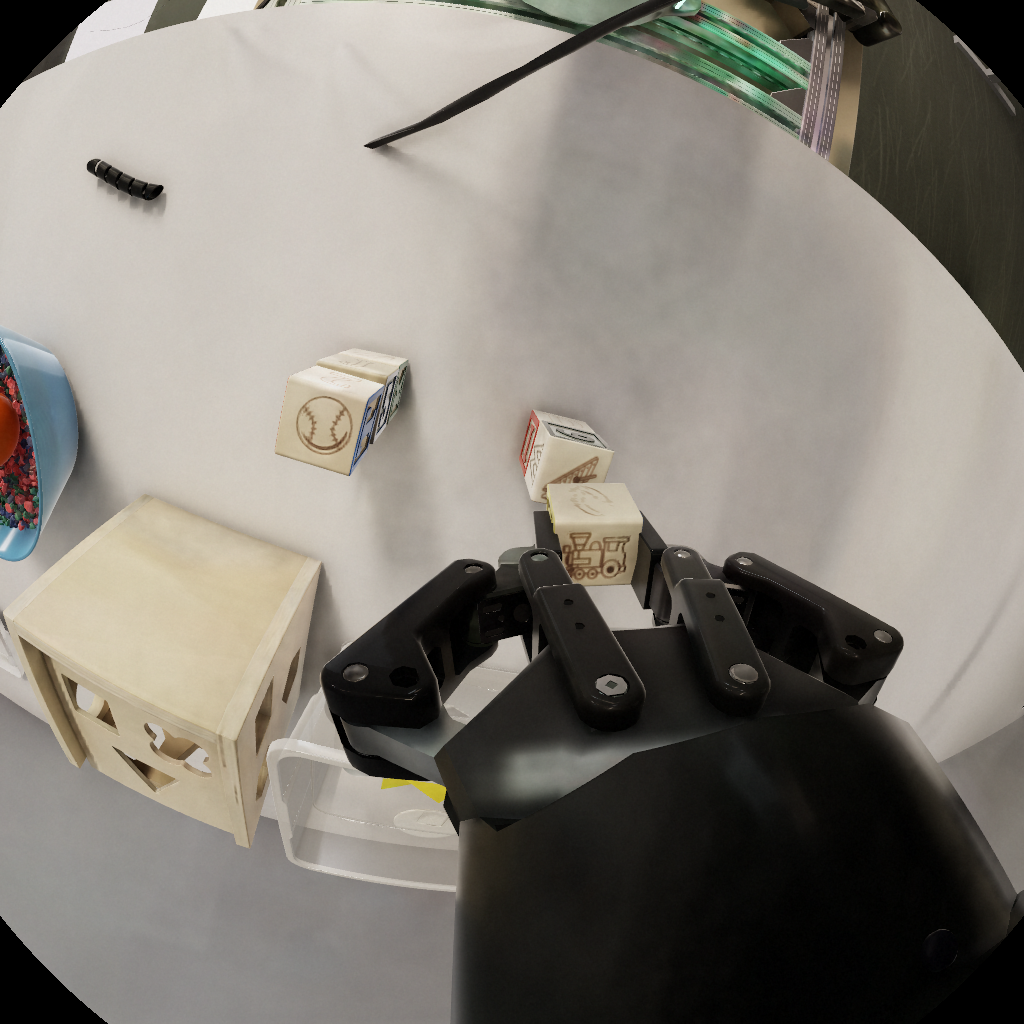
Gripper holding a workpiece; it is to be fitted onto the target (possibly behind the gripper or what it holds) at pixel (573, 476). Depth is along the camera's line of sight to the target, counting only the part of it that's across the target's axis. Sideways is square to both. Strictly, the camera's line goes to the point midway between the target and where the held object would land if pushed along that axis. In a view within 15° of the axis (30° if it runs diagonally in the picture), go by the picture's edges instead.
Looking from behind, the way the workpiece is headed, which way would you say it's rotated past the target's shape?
Counterclockwise.
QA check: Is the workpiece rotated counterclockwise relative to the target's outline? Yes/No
Yes
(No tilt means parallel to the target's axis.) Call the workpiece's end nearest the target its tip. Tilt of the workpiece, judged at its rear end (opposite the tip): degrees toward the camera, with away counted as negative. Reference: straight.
-2°
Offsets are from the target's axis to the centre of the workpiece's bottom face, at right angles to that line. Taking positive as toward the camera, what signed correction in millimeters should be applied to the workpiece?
+7 mm
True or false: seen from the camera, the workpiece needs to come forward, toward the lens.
True
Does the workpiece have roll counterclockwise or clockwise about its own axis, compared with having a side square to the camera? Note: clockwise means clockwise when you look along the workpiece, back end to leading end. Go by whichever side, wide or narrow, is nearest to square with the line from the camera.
clockwise
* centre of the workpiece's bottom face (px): [583, 514]
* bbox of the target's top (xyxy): [530, 435, 616, 514]
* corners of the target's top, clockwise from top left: [550, 435], [616, 451], [594, 514], [530, 501]
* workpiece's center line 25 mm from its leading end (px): [594, 549]
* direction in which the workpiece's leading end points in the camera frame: [-0.02, -0.49, 0.87]
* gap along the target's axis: 22 mm
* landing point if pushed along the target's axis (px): [572, 492]
